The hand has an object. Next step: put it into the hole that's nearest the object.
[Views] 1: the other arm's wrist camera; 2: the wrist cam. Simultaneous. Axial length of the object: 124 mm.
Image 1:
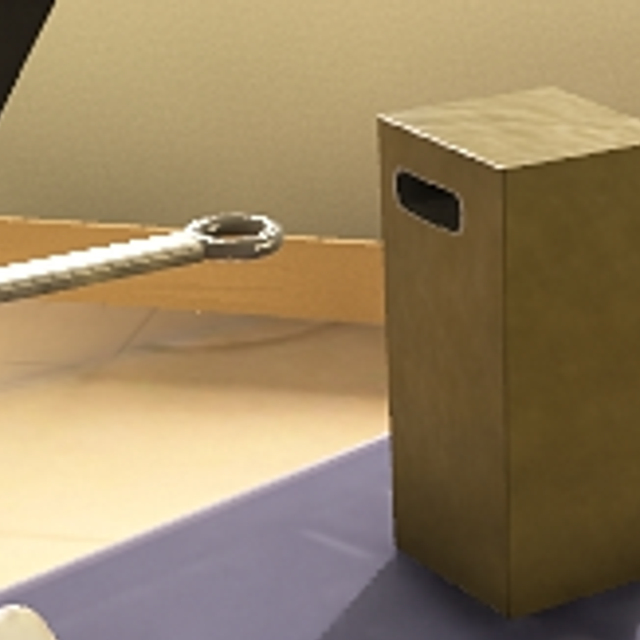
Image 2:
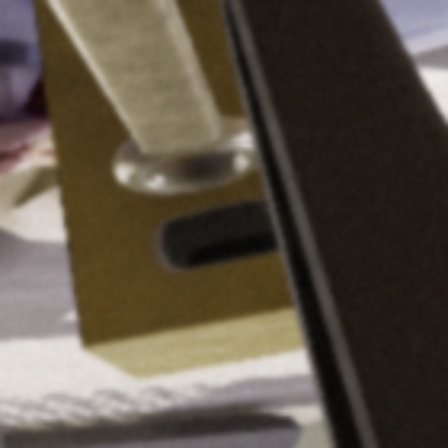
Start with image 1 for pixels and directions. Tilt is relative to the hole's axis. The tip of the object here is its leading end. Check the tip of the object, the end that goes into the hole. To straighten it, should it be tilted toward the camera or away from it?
Away from it
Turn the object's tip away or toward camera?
away
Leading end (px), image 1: (278, 228)
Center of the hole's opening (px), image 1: (428, 202)
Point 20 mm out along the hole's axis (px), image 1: (337, 218)
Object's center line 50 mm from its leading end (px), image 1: (18, 280)
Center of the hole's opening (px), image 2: (237, 230)
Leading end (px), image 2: (202, 177)
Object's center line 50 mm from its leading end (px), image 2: (125, 27)
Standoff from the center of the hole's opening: 32.3 mm
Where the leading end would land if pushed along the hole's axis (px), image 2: (237, 231)
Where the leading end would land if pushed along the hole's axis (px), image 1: (428, 201)
